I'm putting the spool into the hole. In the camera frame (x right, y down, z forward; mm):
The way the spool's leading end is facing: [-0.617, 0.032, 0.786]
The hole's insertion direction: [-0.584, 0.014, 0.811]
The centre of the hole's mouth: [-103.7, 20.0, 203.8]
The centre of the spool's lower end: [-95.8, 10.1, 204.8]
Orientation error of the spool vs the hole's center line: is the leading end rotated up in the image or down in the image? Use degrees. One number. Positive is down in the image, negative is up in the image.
1
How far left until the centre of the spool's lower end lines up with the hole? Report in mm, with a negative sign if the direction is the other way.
6.9
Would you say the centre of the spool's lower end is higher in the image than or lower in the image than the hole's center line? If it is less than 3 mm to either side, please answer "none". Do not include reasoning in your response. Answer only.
Higher
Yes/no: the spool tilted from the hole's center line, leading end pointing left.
Yes
